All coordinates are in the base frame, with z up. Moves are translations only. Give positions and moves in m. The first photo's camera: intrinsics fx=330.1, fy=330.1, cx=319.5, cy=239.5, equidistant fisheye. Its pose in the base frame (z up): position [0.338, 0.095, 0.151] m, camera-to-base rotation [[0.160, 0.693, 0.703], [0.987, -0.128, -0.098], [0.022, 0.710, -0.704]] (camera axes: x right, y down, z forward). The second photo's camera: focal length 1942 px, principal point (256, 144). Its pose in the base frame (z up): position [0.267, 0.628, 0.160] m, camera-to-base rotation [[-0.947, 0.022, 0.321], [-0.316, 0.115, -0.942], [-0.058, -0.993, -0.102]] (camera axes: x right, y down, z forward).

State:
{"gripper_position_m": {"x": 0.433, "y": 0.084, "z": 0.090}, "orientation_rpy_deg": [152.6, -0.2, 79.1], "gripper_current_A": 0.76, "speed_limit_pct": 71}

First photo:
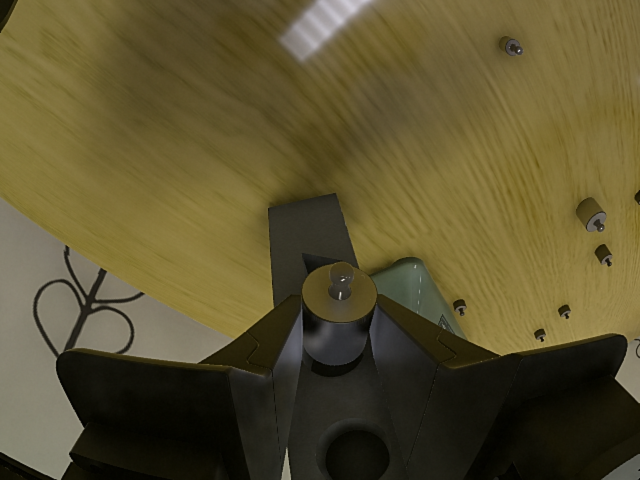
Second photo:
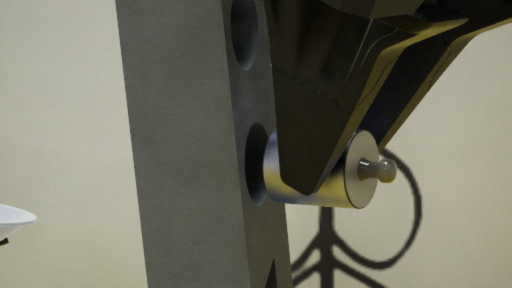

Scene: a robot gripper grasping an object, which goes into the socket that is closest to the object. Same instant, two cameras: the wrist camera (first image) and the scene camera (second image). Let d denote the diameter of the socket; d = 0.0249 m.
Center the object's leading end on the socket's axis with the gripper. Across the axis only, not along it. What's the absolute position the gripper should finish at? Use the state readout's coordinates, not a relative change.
{"x": 0.433, "y": 0.082, "z": 0.090}
